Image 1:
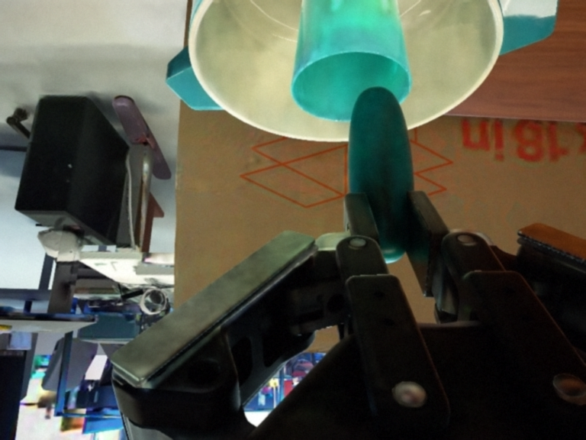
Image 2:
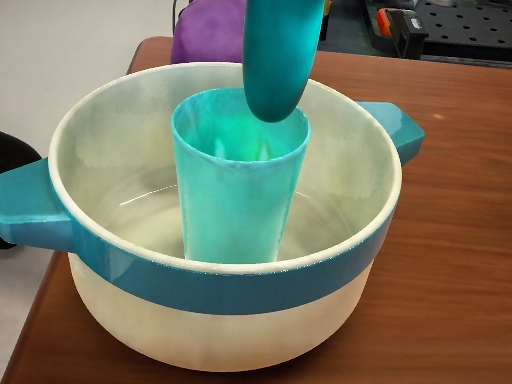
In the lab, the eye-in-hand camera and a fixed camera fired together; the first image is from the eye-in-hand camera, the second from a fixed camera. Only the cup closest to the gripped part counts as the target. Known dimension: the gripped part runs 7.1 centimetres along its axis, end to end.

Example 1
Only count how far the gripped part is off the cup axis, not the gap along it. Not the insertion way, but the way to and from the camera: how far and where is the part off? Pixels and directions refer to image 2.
2.5 mm too far from the camera

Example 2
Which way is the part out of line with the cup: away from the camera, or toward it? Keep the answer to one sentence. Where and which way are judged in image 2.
It is out of line away from the camera.

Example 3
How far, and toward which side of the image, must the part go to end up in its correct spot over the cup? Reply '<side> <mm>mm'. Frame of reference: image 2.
left 9.4mm

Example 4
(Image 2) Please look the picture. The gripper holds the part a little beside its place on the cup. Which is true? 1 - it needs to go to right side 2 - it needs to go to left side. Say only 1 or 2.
2
